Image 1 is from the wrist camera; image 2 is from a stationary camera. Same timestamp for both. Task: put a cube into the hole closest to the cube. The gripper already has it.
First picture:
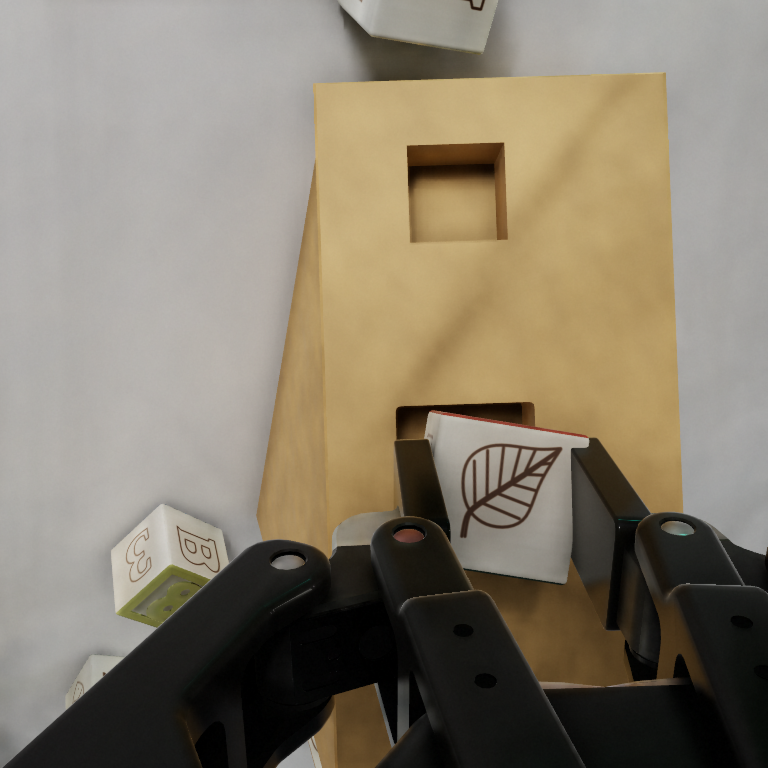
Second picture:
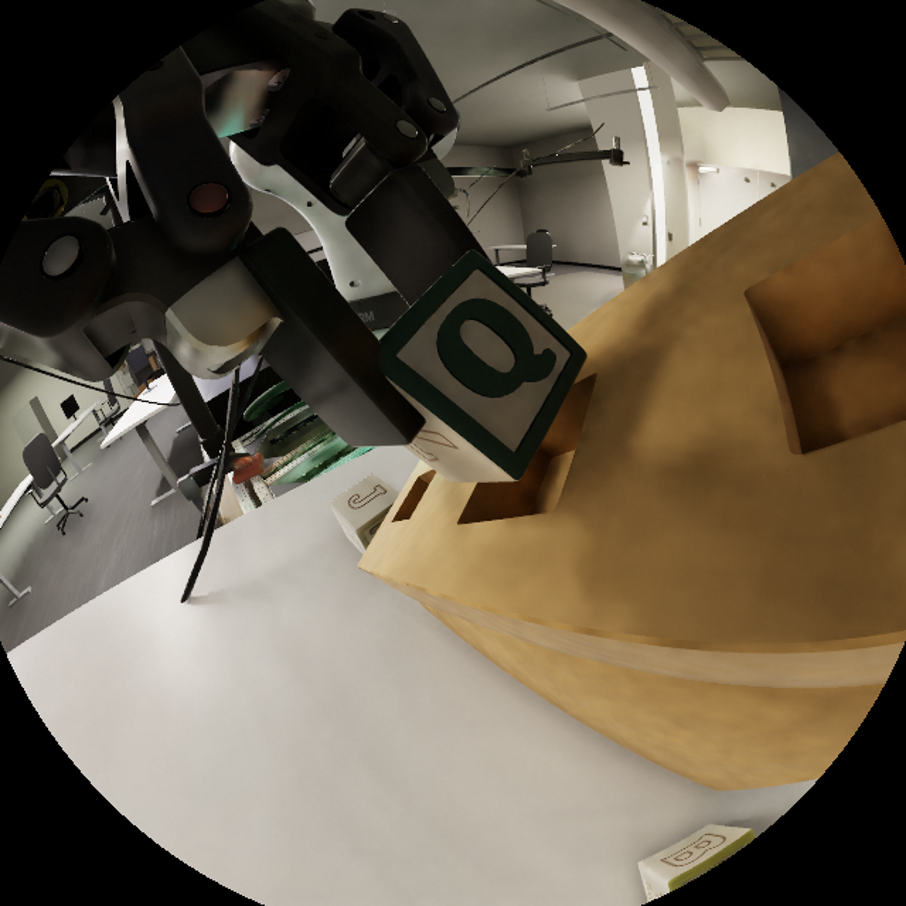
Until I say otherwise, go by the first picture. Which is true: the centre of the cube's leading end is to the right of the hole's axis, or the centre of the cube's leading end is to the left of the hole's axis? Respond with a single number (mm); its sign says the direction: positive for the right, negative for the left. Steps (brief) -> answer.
Leading end at (481, 483), hole at (467, 473)
Gap along the axis ≈ 5.4 mm
Pushed straight in, it lands at (479, 481)
Its miss has a component of 12.1 px to the right
Scale that way ≈ 4.18 px/mm
Offset = 12.1 / 4.18 = 2.9 mm
Answer: 2.9
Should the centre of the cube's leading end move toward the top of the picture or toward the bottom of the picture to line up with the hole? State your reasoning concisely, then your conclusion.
Leading end at (481, 483), hole at (467, 473)
Gap along the axis ≈ 5.4 mm
Pushed straight in, it lands at (479, 481)
Its miss has a component of 7.8 px toward the bottom of the picture
Scale that way ≈ 4.19 px/mm
Offset = 7.8 / 4.19 = 1.9 mm
Answer: up
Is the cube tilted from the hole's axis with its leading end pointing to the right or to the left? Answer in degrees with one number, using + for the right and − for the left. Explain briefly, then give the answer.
Leading end at (481, 483)
30 mm back along its center line: (504, 499)
If it were straight, that would be at (500, 499)
The difference has a component of 3.8 px to the right
At about 5.08 px/mm, that's 3.8 / 5.08 = 0.7 mm
Its tail end leans asin(0.7 / 30) = 1° that way, so its leading end points to the left
Answer: -1
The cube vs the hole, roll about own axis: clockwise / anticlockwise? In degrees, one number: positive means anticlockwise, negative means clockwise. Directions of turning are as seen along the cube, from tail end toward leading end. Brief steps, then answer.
Across its leading end, its midline runs from (471, 547) to (492, 419)
Matched to the hole, that would run from (484, 548) to (479, 418)
So it's rolled about 11° clockwise
Answer: -11
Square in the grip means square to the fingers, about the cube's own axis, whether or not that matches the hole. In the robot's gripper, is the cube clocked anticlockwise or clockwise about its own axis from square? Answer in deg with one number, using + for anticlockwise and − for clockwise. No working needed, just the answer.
-10
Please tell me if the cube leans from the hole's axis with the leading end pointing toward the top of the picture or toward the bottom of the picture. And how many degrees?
0°
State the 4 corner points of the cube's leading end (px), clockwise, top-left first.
(428, 409), (555, 429), (535, 557), (407, 537)
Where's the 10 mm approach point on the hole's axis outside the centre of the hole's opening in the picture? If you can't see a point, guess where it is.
(471, 477)
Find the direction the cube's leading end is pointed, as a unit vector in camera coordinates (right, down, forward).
[-0.03, 0.01, 1.00]
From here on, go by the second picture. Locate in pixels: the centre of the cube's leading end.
(516, 424)
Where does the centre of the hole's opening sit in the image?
(524, 452)
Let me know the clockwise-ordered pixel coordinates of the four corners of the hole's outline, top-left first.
(507, 420), (598, 370), (554, 511), (455, 525)
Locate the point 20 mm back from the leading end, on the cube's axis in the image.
(442, 362)
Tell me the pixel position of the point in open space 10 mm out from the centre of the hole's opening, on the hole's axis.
(489, 424)
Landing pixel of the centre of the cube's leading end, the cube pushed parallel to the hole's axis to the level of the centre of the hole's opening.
(534, 440)
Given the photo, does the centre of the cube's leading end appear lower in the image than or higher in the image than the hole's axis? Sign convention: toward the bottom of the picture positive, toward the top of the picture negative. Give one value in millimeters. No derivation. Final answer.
-3.4
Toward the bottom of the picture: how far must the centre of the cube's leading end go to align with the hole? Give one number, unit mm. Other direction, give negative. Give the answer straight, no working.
3.4
